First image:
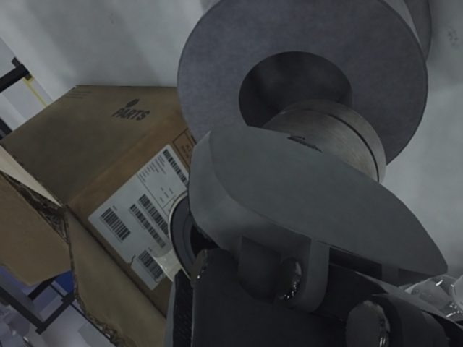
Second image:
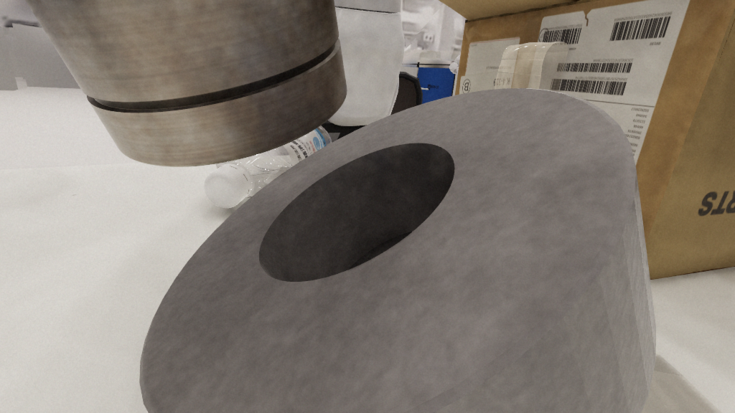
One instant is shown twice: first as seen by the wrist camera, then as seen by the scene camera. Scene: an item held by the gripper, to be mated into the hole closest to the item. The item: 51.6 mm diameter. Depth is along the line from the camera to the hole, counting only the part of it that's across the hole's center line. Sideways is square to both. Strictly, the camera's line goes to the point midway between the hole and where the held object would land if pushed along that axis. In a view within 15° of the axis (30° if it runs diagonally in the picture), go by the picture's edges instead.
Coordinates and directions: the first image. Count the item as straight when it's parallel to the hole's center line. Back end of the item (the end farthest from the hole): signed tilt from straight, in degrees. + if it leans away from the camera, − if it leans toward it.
-9°

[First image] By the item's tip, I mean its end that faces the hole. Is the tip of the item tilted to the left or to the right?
The tip is tilted to the right.

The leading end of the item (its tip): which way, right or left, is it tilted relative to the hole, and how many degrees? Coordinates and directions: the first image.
Right, 20°

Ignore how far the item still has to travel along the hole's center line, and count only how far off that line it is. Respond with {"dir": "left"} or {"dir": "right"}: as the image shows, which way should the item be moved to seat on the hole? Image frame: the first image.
{"dir": "left"}

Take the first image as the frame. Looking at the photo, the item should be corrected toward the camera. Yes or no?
Yes

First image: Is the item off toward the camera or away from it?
away

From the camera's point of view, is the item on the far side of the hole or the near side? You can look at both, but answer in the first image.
The far side
